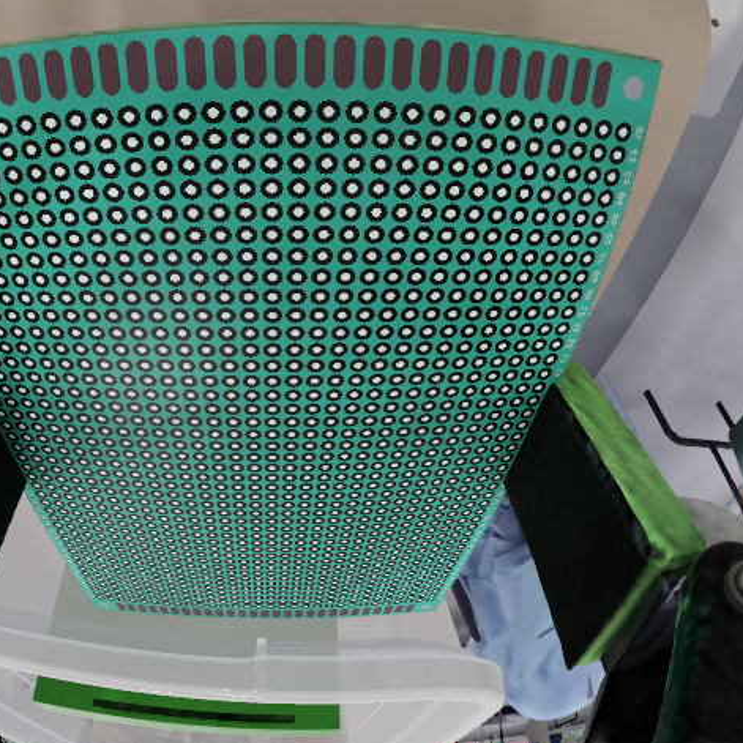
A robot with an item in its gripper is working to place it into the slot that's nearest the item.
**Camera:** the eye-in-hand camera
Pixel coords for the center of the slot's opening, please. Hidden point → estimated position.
[191, 714]
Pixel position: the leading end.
[265, 615]
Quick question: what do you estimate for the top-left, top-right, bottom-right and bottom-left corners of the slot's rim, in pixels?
[93, 698], [294, 715], [294, 722], [92, 705]
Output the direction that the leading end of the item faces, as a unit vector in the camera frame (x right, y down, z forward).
[0.03, 0.80, 0.60]
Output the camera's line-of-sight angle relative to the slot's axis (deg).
12
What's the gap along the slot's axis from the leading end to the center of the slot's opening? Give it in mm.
Can't tell exactly from nearly end-on: about 99 to 125 mm. A look from the side would settle it.
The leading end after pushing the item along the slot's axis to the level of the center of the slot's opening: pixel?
[261, 710]
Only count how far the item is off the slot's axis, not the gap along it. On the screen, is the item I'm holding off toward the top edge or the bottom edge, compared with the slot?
top
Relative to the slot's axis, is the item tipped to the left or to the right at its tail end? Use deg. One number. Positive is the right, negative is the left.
-1
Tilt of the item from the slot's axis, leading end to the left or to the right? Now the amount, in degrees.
1° right
